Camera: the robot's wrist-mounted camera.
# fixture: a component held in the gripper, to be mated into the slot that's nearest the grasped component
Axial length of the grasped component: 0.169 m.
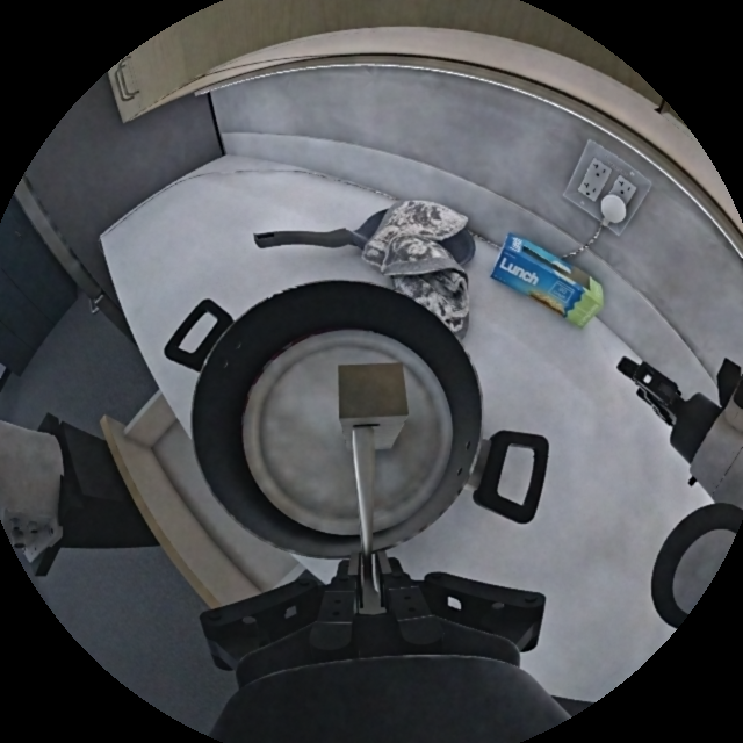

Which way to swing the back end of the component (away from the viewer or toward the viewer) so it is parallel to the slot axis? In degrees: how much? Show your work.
If it were straight, the component would be seen about 74° from end-on
It's seen about 82° from end-on
Its back end leans 82 - 74 = 8° away from the viewer, so its leading end points toward the viewer
Final answer: Toward, 8 degrees

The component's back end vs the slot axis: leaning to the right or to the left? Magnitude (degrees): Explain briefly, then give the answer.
Leading end at (362,426)
50 mm back along its center line: (365,504)
If it were straight, that would be at (367,505)
The difference has a component of 1.6 px to the left
At about 1.66 px/mm, that's 1.6 / 1.66 = 1.0 mm
Its back end leans asin(1.0 / 50) = 1° that way, so its leading end points to the right
Final answer: Left, 1 degree

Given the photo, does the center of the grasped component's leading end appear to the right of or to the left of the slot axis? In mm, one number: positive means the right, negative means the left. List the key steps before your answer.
Leading end at (362,426), slot at (366,425)
Gap along the axis ≈ 2.0 mm
Pushed straight in, it lands at (362,423)
Its miss has a component of 3.6 px to the left
Scale that way ≈ 1.55 px/mm
Offset = 3.6 / 1.55 = 2.3 mm
Final answer: -2.3

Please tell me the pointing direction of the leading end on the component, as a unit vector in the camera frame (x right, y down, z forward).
[-0.04, -0.94, 0.33]

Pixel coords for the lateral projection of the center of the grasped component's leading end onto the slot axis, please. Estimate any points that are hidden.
(366,428)
